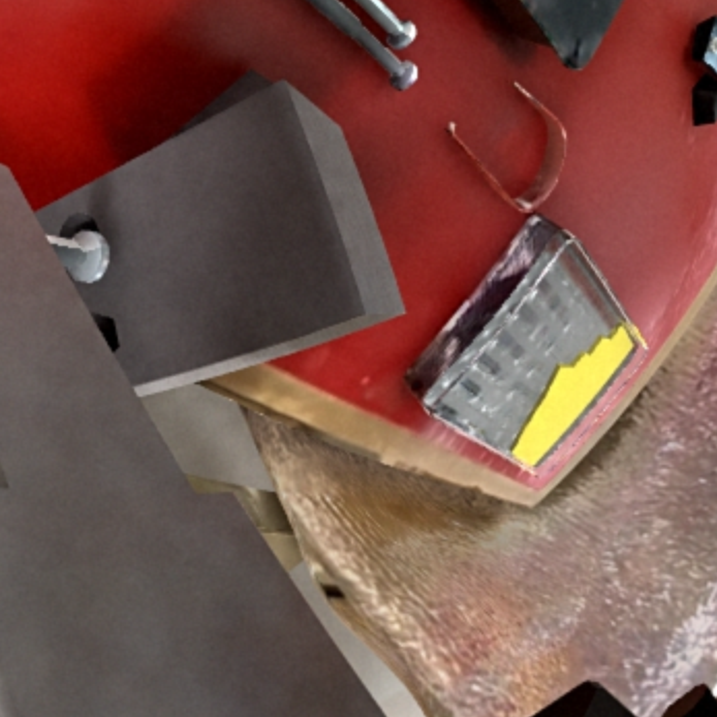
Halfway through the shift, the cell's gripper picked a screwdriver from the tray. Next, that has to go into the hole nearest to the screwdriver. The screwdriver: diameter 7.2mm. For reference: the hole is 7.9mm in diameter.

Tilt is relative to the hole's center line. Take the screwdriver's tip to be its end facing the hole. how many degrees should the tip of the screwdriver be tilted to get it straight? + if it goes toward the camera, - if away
-5°
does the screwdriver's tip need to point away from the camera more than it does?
yes
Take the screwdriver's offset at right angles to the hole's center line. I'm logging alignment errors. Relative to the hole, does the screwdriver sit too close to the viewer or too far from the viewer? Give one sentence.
It sits too close to the viewer.
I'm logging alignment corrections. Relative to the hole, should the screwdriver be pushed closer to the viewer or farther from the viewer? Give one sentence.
It should be pushed farther from the viewer.
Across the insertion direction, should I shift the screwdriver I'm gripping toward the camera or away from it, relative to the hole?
I should shift it away from the camera.
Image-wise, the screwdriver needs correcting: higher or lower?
Higher
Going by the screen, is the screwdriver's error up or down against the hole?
The error is down on the screen.
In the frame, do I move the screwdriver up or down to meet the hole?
up
